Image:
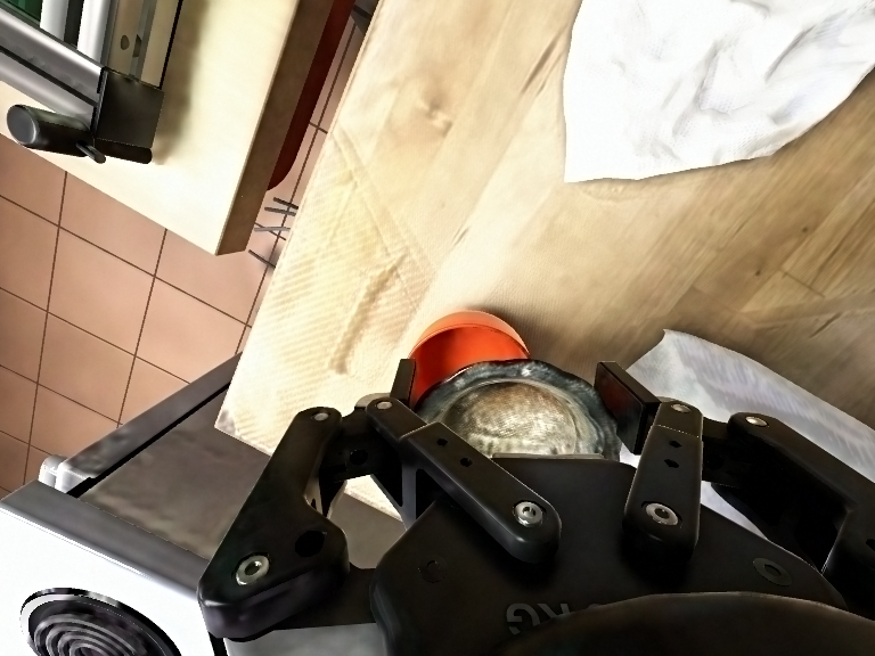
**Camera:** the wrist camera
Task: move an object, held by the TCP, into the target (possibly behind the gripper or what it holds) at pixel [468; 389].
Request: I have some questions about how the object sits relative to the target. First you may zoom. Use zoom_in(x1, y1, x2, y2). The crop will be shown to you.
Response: zoom_in(360, 220, 750, 610)
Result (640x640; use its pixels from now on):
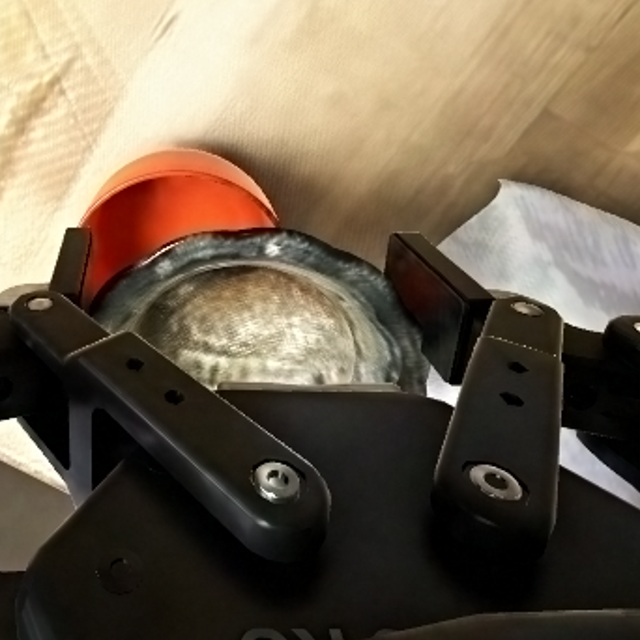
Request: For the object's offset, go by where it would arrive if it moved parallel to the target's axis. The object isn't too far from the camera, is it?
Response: Yes, it is.
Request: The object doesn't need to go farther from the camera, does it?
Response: No, it doesn't.
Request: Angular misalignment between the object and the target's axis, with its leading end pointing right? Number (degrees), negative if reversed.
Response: 0
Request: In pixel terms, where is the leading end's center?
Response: (235, 330)
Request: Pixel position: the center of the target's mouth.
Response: (178, 278)
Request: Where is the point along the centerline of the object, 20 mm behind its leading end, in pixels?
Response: (242, 372)
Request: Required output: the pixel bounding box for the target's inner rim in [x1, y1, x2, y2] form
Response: [71, 176, 288, 368]
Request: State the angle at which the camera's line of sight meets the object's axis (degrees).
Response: 34°
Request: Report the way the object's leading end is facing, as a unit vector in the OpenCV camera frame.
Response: [0.09, -0.32, 0.94]
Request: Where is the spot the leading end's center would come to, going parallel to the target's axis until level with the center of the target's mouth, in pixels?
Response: (231, 301)
